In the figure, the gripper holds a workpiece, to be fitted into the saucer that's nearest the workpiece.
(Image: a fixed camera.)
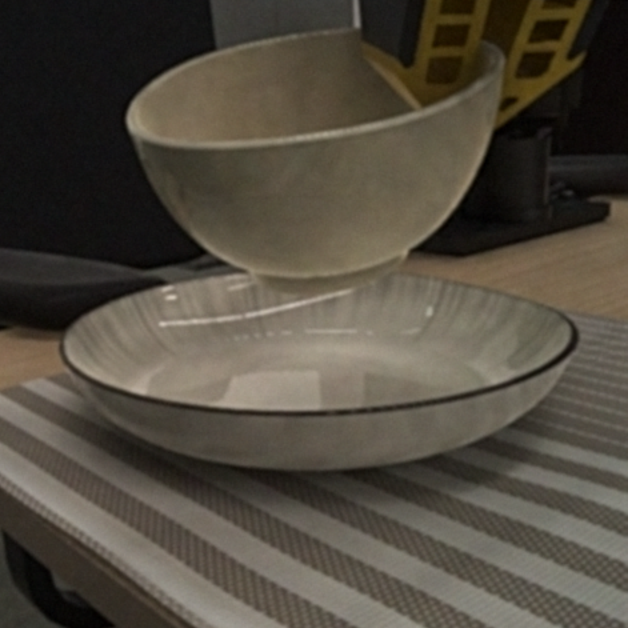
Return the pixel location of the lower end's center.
[326, 258]
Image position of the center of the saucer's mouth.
[308, 325]
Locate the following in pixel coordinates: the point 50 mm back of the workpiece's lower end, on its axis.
[309, 126]
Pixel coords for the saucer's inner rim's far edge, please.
[309, 274]
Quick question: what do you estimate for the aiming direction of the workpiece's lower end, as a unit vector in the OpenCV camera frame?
[0.19, 0.83, 0.52]
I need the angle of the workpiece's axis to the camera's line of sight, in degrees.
63°
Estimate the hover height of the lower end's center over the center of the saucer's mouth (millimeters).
23.3 mm
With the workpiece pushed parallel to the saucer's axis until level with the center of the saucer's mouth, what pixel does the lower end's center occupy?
[327, 320]
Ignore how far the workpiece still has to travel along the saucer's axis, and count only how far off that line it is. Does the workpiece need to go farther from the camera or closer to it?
Closer to the camera, by 6.7 mm.
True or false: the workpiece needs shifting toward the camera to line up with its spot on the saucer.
True
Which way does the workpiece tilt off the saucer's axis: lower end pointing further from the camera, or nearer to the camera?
further
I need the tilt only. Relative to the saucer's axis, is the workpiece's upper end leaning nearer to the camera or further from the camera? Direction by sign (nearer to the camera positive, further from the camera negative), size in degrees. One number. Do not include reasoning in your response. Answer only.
16
